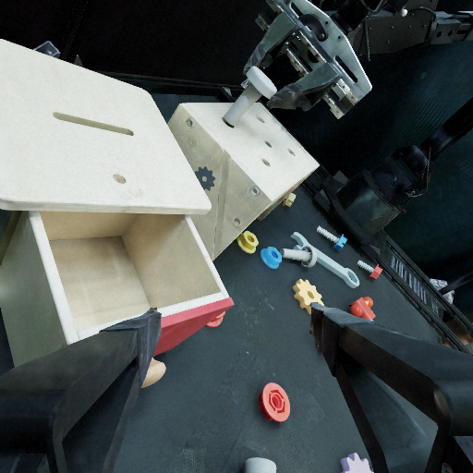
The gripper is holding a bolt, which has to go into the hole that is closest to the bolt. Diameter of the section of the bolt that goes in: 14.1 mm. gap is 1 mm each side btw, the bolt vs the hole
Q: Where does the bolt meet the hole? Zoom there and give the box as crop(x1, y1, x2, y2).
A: crop(180, 50, 280, 150)
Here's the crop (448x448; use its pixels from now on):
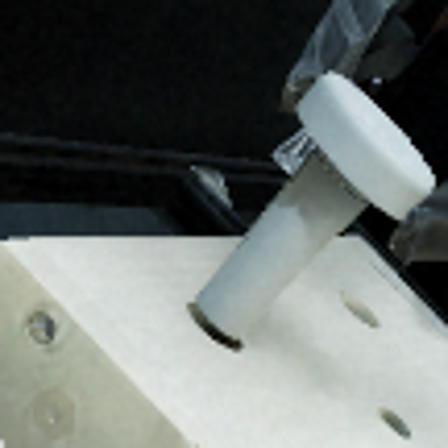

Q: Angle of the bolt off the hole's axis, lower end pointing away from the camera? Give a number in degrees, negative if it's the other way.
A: -2

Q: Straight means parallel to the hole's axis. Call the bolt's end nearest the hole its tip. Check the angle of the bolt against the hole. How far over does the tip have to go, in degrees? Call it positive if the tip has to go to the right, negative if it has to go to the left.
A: +4°

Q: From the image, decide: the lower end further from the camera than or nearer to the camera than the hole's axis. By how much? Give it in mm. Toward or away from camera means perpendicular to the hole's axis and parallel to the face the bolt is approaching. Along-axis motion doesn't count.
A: Unclear from this view: somewhere between 10.0 mm nearer and 3.0 mm further. I'd look again from closer, or from another side.

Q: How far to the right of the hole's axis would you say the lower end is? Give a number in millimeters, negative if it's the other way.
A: -0.9

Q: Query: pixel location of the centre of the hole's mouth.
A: [215, 326]

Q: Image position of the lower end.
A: [217, 317]

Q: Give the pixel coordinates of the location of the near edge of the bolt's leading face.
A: [211, 324]

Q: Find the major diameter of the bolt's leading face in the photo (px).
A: 60

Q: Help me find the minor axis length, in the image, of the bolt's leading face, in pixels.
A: 18

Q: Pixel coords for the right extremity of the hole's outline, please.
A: [242, 349]

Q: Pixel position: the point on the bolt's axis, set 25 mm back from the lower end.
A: [288, 236]

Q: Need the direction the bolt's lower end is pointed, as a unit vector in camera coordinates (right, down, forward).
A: [-0.66, 0.57, 0.49]

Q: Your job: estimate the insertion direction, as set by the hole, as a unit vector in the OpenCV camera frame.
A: [-0.60, 0.59, 0.54]

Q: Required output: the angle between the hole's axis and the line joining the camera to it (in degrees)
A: 70

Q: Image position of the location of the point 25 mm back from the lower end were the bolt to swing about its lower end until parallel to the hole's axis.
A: [282, 231]

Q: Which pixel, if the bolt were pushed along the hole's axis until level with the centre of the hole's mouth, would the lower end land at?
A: [210, 326]

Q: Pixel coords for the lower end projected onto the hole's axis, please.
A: [222, 317]
